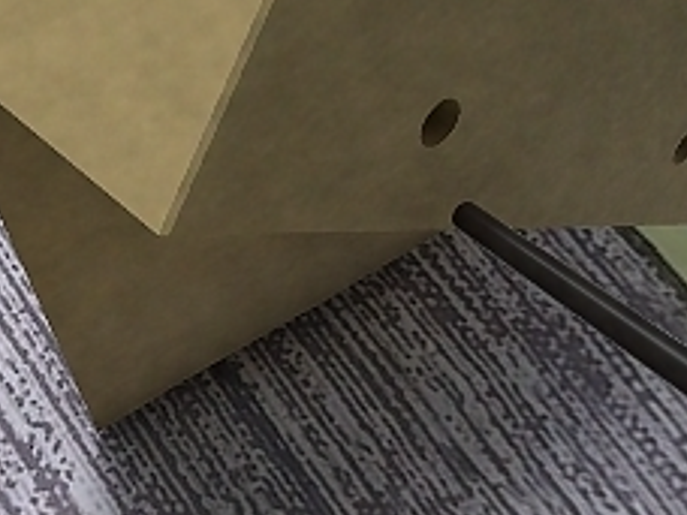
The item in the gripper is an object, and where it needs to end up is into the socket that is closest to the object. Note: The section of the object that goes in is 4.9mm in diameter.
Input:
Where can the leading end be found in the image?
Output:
(459, 211)
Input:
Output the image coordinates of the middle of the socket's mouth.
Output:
(440, 122)
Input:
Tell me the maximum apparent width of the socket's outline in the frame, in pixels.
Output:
56 px
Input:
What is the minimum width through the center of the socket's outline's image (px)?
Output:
28 px
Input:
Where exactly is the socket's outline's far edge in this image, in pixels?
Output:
(451, 131)
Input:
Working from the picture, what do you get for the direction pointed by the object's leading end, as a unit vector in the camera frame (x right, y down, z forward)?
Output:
[-0.75, -0.51, 0.41]
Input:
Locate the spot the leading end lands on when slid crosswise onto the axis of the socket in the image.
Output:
(467, 141)
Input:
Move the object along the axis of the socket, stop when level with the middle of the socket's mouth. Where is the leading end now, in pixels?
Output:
(433, 192)
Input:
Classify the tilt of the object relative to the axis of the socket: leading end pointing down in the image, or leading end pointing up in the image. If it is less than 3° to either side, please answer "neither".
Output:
neither
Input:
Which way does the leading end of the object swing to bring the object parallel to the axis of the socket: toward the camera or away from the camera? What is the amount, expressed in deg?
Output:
0°
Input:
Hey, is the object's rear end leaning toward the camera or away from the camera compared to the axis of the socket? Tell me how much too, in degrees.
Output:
0°
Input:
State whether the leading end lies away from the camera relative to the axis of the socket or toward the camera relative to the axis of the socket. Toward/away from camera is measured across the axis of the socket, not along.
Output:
Away
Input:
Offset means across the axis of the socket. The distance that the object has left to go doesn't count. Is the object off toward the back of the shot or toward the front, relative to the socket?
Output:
Toward the back
